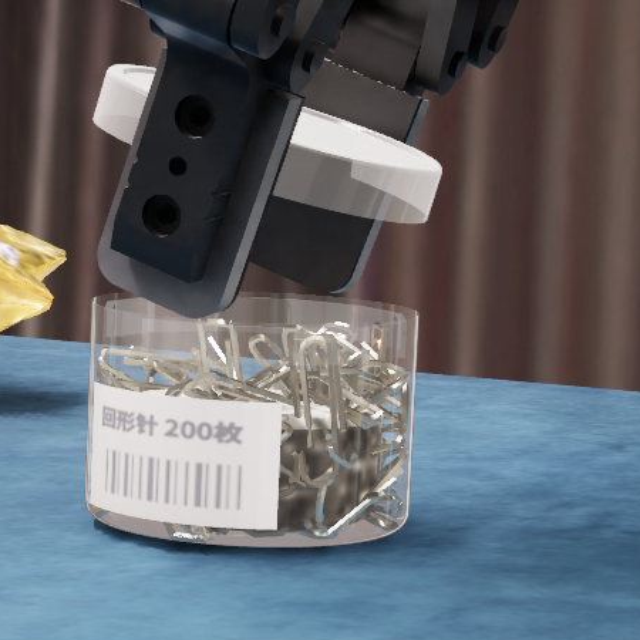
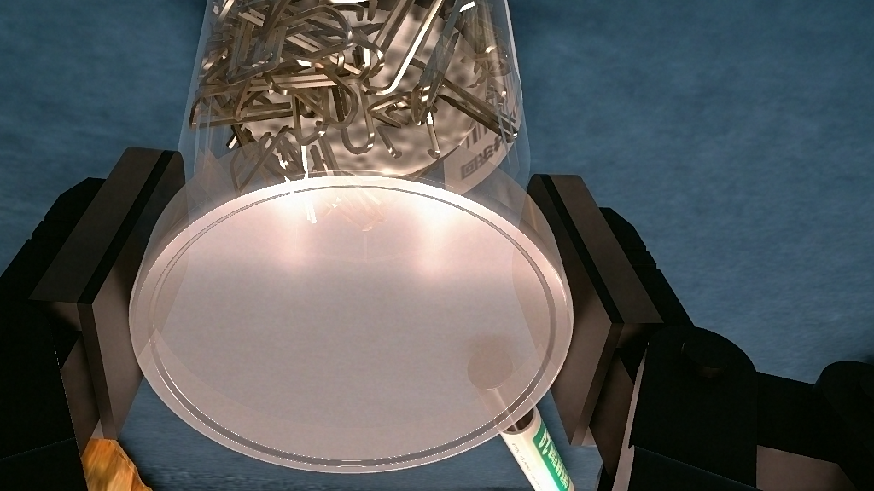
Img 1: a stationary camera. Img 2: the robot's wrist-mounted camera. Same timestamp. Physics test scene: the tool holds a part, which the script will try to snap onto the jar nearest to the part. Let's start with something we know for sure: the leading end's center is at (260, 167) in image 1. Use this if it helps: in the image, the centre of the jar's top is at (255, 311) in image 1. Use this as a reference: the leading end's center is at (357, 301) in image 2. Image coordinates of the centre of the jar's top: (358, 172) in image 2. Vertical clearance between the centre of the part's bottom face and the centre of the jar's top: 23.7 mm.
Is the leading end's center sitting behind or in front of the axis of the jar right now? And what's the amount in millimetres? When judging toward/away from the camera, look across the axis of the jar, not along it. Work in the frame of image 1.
0.1 mm in front
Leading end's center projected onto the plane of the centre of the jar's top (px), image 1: (254, 311)
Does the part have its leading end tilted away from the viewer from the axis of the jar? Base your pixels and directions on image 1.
Yes
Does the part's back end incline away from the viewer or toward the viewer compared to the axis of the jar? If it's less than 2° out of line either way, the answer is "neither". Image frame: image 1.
Toward
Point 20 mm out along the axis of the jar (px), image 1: (260, 190)
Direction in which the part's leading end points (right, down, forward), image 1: [-0.29, 0.94, 0.18]
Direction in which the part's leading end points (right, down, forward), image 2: [-0.07, -0.64, 0.77]
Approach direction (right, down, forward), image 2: [-0.05, -0.82, 0.58]
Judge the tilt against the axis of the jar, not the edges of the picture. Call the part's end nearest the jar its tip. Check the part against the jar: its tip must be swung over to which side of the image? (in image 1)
Right
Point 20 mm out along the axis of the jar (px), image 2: (357, 279)
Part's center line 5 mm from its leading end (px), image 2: (357, 327)
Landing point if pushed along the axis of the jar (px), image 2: (359, 173)
